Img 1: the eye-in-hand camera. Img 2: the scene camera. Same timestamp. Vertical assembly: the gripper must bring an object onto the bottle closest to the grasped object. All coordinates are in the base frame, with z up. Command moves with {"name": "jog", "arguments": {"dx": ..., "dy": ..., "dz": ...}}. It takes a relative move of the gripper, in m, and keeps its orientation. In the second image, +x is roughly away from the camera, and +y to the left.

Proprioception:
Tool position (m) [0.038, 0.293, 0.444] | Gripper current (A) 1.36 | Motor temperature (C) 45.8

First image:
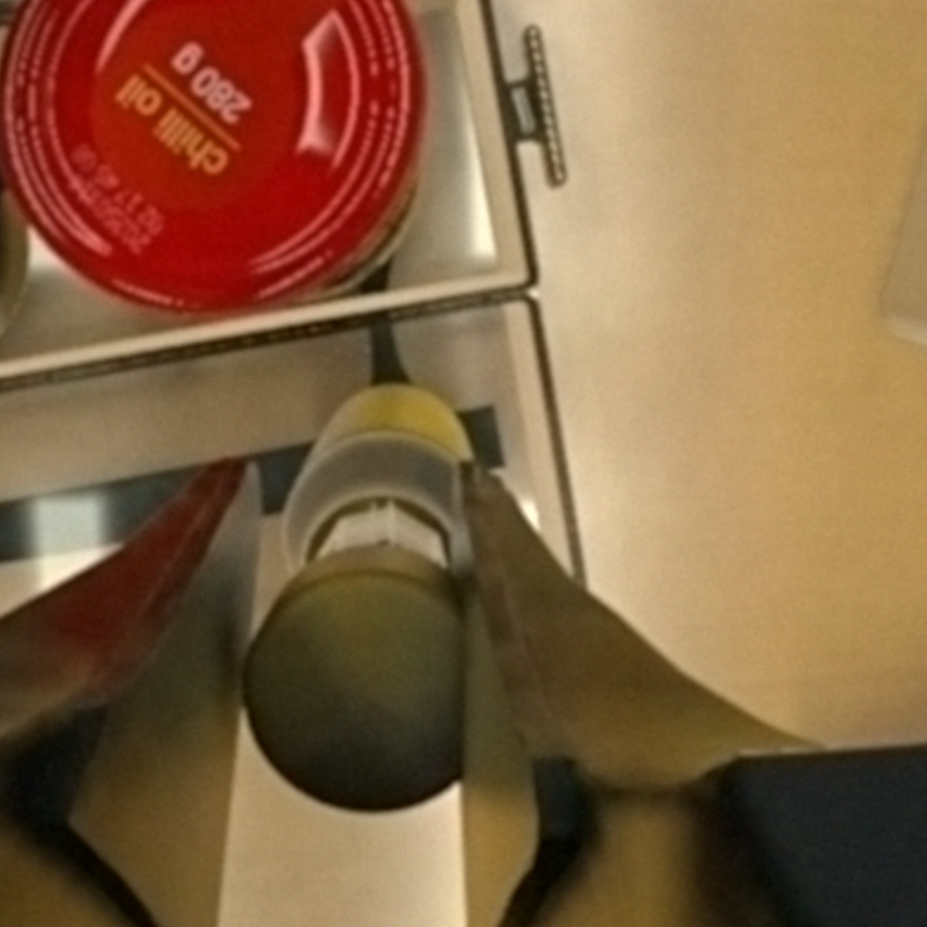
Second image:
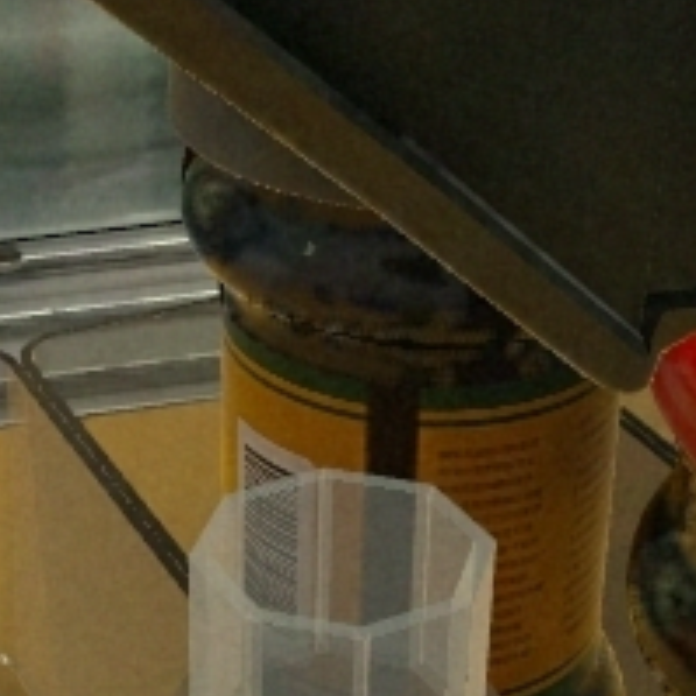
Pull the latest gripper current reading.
1.36 A
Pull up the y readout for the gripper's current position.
0.293 m
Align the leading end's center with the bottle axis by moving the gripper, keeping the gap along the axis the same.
{"name": "jog", "arguments": {"dx": 0.000, "dy": 0.002, "dz": 0.000}}
